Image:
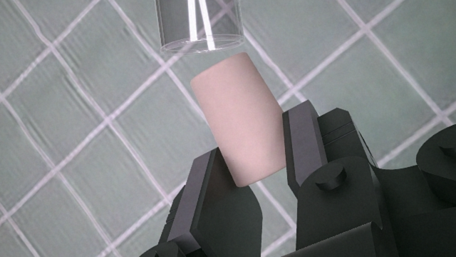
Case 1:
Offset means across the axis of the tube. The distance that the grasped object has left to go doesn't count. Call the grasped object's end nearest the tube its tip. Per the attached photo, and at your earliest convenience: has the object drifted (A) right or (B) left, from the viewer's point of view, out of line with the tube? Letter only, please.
A

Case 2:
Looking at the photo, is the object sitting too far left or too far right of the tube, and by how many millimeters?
Too far right, 3 mm

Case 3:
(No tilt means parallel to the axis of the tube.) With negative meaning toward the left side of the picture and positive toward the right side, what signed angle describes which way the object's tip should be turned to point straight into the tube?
+20°

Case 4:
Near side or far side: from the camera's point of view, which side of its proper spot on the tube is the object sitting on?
Far side
